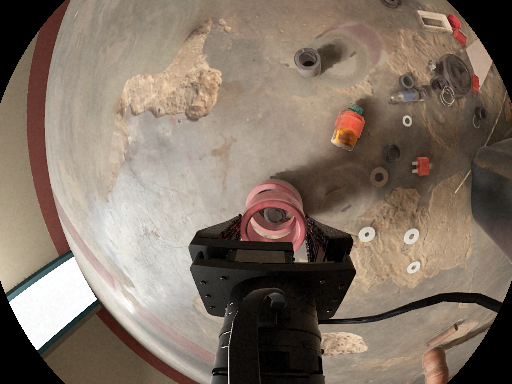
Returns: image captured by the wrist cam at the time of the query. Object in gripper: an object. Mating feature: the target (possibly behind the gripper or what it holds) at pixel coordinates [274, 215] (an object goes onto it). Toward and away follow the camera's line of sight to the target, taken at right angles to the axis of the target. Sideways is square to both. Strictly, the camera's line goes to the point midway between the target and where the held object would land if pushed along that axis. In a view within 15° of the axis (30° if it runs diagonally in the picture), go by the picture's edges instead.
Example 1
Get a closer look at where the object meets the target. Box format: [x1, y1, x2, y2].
[210, 180, 320, 290]
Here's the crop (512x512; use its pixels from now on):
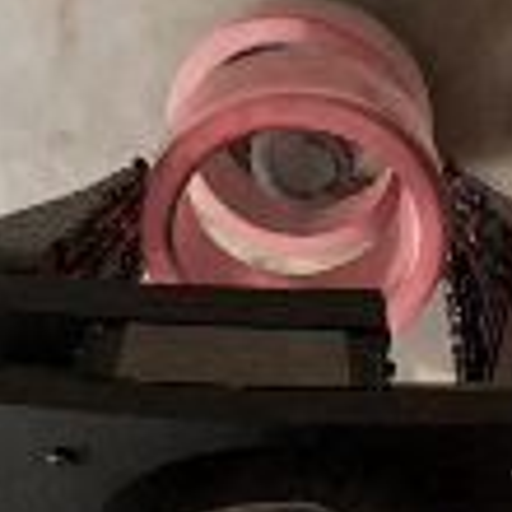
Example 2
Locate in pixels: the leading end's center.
(295, 181)
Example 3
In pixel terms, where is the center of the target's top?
(302, 165)
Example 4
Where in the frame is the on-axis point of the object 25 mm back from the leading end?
(295, 232)
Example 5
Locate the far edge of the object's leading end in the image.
(239, 287)
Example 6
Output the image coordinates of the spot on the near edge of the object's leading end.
(358, 59)
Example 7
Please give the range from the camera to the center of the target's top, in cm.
22.4 cm
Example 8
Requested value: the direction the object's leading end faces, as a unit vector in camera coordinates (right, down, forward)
[0.09, -0.32, 0.94]
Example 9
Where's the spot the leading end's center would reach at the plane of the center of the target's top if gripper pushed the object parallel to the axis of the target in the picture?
(304, 166)
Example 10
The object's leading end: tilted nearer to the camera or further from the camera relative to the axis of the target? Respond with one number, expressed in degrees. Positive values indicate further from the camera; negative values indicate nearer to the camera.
6
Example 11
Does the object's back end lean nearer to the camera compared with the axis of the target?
Yes
